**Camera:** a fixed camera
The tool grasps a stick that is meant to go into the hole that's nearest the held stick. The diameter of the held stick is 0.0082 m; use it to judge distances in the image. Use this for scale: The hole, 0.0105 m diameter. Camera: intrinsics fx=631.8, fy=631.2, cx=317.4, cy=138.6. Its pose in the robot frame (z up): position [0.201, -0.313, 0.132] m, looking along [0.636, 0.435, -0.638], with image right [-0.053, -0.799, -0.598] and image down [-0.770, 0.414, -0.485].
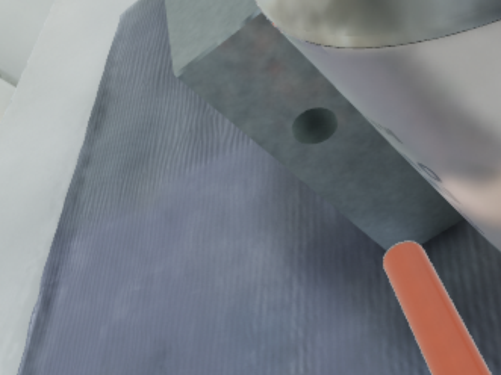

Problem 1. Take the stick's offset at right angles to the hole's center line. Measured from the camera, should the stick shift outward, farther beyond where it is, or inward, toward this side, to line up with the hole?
Inward
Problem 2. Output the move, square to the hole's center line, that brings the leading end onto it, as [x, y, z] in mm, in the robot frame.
[-1.0, 4.1, 8.4]
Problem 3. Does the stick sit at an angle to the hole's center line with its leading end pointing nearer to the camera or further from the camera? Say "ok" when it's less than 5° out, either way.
Further
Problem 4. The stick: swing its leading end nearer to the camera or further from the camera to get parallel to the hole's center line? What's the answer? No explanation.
Nearer
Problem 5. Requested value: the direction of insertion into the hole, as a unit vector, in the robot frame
[0.97, 0.23, 0.00]
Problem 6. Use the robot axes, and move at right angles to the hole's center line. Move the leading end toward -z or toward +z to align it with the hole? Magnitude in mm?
+z, 8.4 mm
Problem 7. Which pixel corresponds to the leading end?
[403, 257]
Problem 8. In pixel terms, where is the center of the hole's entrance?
[314, 126]
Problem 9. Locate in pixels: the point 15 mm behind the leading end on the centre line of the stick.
[433, 318]
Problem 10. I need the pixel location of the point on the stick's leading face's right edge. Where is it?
[423, 248]
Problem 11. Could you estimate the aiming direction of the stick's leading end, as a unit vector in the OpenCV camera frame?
[-0.22, -0.53, 0.82]
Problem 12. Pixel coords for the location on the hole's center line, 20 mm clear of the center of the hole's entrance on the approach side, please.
[338, 191]
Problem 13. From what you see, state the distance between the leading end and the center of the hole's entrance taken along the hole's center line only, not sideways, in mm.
35.5 mm
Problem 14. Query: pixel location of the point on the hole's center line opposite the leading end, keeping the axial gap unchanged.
[360, 252]
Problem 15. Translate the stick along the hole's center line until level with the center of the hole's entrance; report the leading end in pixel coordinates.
[351, 134]
